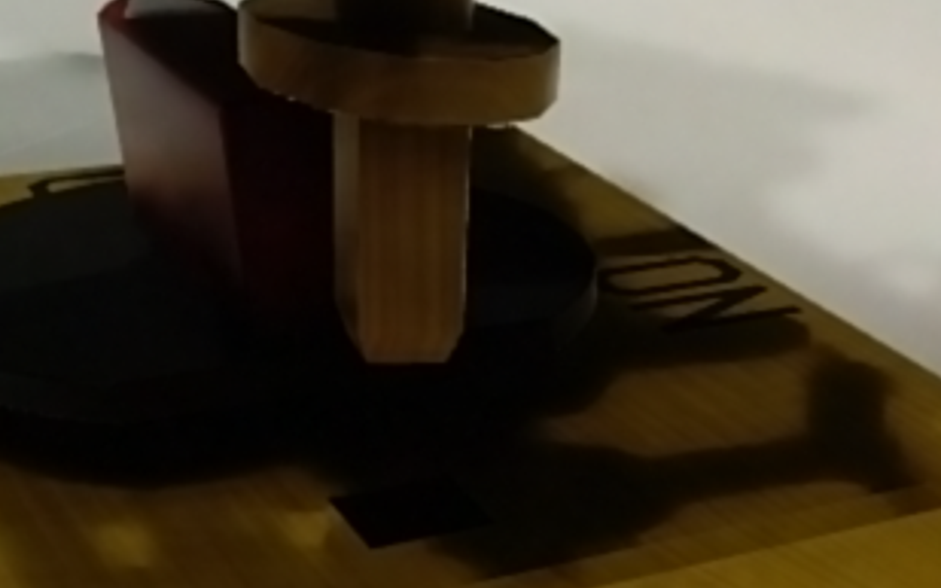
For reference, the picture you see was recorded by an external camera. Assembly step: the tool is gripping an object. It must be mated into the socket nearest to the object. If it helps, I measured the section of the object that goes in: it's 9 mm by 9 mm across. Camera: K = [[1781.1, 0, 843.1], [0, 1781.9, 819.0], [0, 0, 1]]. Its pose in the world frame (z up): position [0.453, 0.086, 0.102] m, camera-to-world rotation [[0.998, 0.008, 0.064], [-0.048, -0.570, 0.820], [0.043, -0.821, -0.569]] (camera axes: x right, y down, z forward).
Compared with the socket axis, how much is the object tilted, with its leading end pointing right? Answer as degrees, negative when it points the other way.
-6

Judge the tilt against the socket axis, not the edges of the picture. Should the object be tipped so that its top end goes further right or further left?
left

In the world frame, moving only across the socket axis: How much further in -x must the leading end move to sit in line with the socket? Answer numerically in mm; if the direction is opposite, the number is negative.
0.3

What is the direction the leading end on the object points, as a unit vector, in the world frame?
[-0.11, -0.01, -0.99]

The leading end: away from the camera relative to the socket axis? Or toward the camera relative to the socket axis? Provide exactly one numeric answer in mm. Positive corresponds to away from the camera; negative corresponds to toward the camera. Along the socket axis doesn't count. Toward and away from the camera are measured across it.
-0.1

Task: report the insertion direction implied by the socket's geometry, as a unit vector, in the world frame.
[0.00, 0.00, -1.00]

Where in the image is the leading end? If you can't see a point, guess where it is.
[397, 349]

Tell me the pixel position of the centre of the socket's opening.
[410, 511]

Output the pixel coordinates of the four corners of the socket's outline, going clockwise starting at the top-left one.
[335, 500], [444, 479], [487, 522], [374, 545]

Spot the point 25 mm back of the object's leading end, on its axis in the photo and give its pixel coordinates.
[402, 45]

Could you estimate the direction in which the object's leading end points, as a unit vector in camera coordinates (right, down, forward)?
[-0.15, 0.82, 0.55]

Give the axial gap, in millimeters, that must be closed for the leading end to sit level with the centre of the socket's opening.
15.4 mm

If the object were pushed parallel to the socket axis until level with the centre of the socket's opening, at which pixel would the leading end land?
[414, 511]

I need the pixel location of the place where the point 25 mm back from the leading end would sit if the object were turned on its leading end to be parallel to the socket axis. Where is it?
[366, 42]
